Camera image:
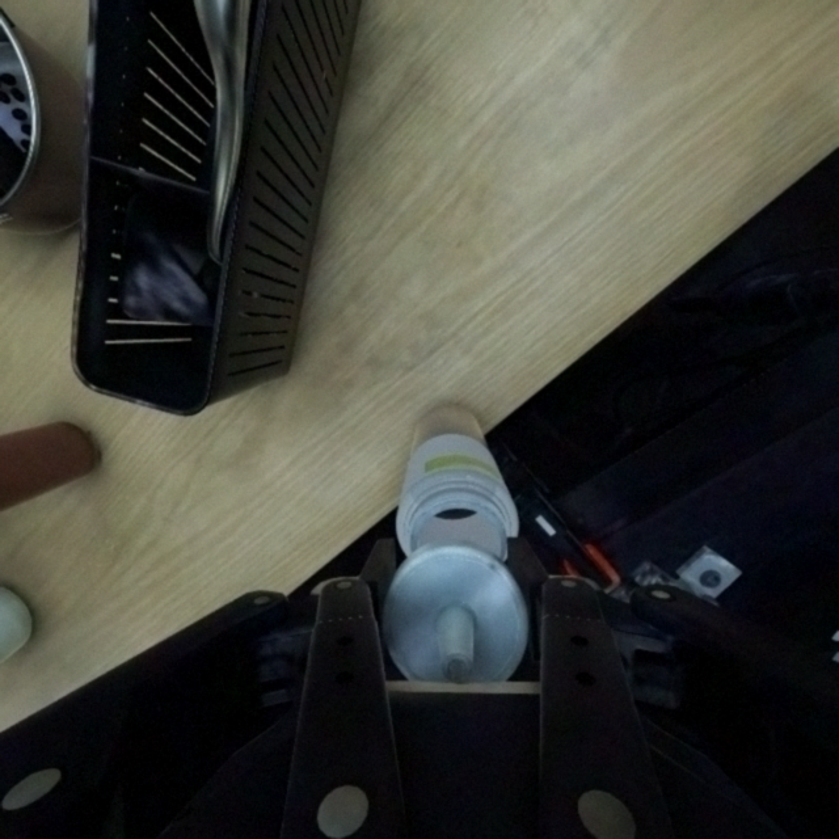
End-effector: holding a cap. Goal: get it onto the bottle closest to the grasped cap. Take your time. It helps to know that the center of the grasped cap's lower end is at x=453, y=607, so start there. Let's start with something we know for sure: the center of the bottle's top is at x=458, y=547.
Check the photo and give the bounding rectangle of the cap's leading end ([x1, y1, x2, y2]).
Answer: [387, 538, 522, 679]

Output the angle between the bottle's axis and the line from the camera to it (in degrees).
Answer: 32

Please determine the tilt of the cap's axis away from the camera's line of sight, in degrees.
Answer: 20

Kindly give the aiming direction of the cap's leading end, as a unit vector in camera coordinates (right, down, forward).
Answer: [0.07, 0.12, 0.99]

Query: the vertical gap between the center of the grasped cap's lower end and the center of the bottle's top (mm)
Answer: 25.1

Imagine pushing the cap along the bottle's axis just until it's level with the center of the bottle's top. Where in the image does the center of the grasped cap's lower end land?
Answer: x=450, y=558

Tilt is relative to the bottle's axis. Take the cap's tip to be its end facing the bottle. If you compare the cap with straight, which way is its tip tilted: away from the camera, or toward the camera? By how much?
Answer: Away from the camera, 20 degrees

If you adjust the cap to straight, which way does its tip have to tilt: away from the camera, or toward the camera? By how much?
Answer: Toward the camera, 20 degrees

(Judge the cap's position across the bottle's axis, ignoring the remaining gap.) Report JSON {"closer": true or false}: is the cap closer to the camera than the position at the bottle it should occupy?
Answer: {"closer": false}

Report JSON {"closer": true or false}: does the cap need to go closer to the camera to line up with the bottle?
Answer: {"closer": true}

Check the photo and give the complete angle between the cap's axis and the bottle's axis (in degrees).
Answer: 20
